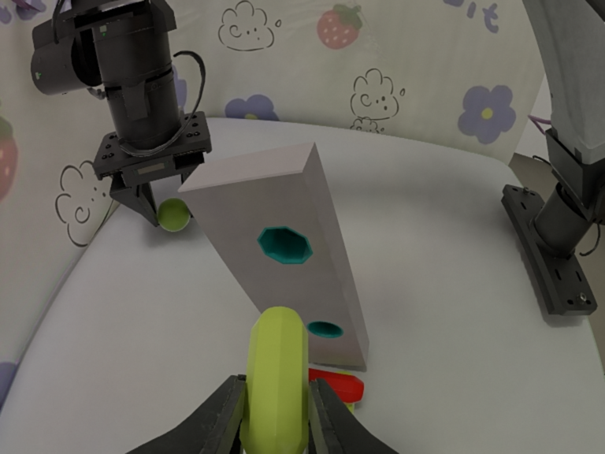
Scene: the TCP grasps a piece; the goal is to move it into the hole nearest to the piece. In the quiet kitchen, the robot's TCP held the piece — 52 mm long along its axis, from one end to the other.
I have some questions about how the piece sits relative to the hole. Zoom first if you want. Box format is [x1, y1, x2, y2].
[0, 84, 370, 454]
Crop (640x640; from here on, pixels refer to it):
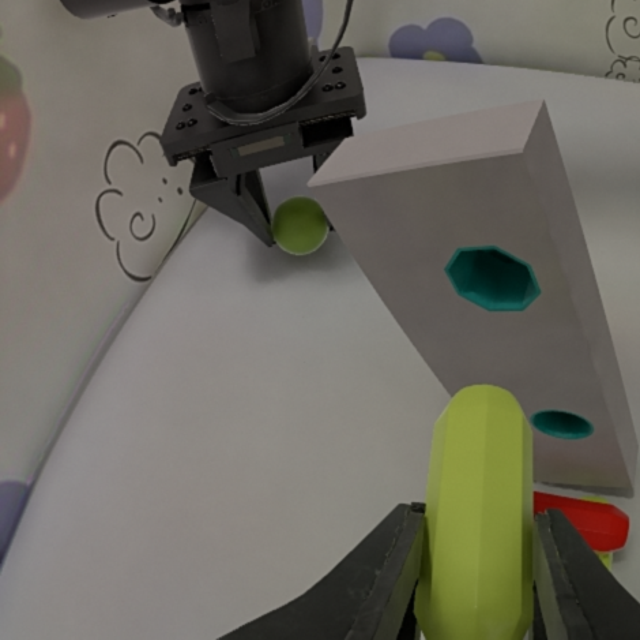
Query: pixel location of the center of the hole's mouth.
(492, 281)
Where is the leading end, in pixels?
(485, 400)
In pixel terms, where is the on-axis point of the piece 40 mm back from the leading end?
(474, 588)
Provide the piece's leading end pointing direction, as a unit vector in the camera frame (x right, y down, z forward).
[0.01, -0.64, 0.77]
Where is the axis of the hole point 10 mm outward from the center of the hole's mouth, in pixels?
(479, 315)
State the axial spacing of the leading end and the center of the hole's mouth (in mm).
24.2 mm
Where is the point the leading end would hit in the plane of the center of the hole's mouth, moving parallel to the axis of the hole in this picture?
(512, 313)
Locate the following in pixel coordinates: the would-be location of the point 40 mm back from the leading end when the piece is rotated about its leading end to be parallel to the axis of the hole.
(428, 583)
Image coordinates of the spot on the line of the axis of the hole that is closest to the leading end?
(460, 370)
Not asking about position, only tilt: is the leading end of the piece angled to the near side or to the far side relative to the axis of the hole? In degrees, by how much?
Far side, 7 degrees
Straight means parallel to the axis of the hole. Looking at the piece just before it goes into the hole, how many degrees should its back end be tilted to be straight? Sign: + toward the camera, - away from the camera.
-7°
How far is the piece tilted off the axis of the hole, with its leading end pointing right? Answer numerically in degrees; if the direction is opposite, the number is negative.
-11
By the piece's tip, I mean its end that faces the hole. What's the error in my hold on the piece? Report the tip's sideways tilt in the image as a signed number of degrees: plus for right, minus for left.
-11°
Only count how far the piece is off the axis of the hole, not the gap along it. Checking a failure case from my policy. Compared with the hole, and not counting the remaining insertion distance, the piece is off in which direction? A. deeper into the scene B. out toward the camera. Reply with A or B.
A
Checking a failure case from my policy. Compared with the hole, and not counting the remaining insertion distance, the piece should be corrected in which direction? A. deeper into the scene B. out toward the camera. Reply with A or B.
B
